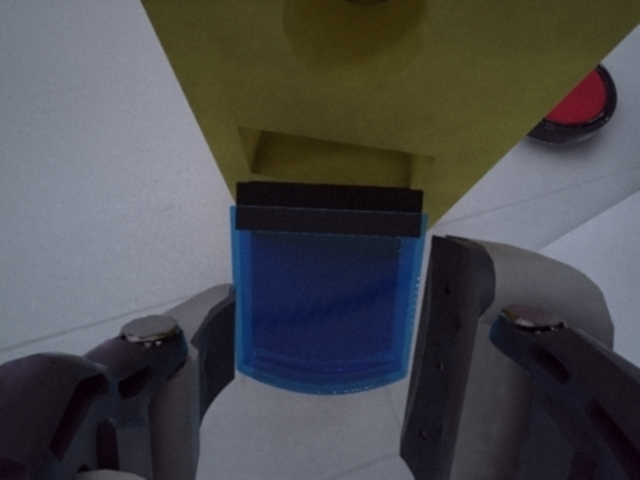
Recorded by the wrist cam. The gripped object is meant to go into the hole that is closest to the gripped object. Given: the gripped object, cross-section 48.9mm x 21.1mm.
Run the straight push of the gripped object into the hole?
Not yet. Tilt the gripped object's tail end 6 deg to the left and 23 deg nearer to the camera, pivoting on its leading end. Shift the gripped object 3 mm further from the camera. Then slide it straight in.

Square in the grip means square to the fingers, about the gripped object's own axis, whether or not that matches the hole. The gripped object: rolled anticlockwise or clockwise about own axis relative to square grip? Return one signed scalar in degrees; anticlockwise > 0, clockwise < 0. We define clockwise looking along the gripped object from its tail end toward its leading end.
0

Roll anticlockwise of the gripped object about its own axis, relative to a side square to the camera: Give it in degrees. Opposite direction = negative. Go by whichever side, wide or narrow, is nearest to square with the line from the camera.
-2

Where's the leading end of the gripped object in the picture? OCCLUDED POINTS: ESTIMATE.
(329, 186)

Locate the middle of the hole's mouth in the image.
(332, 166)

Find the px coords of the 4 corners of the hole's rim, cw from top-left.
(236, 125), (437, 157), (409, 198), (250, 173)

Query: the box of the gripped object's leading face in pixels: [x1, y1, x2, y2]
[235, 179, 424, 192]

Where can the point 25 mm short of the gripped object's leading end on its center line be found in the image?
(325, 276)

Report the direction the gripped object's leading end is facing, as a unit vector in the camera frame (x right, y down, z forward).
[0.04, -1.00, -0.08]

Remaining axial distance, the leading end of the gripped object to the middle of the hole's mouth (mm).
8 mm

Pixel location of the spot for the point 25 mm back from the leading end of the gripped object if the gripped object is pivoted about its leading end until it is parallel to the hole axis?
(315, 275)

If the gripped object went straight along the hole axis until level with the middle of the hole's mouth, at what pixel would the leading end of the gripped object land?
(333, 160)
